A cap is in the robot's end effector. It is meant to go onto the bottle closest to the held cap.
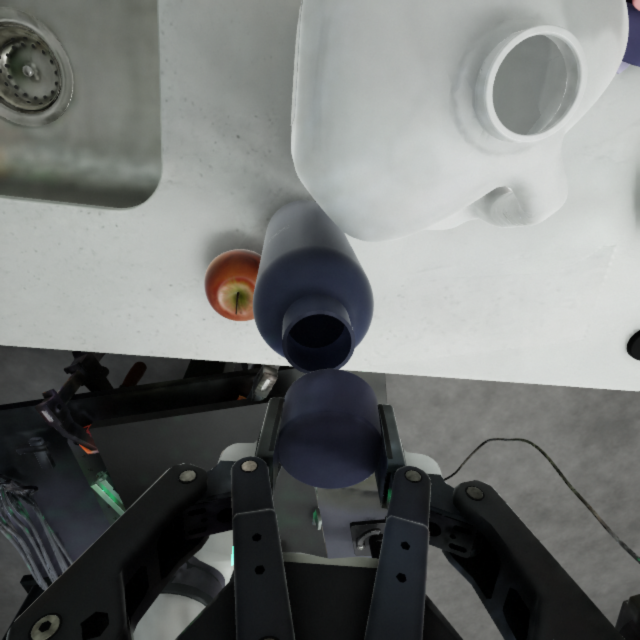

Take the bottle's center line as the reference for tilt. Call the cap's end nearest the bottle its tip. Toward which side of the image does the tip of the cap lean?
Right

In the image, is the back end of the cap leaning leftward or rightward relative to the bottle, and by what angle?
Leftward, 6.7°

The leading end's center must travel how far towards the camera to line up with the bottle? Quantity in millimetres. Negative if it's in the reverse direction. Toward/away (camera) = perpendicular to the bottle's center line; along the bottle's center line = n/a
+16.3

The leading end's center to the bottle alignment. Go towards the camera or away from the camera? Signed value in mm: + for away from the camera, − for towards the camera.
-16.3
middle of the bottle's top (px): (318, 344)
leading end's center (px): (330, 406)
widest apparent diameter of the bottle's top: 74 px
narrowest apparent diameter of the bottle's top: 64 px
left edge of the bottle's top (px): (282, 349)
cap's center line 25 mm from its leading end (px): (329, 448)
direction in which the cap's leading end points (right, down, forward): [0.04, -0.47, 0.88]
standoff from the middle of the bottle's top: 29.7 mm
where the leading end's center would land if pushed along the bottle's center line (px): (325, 371)
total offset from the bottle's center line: 16.4 mm
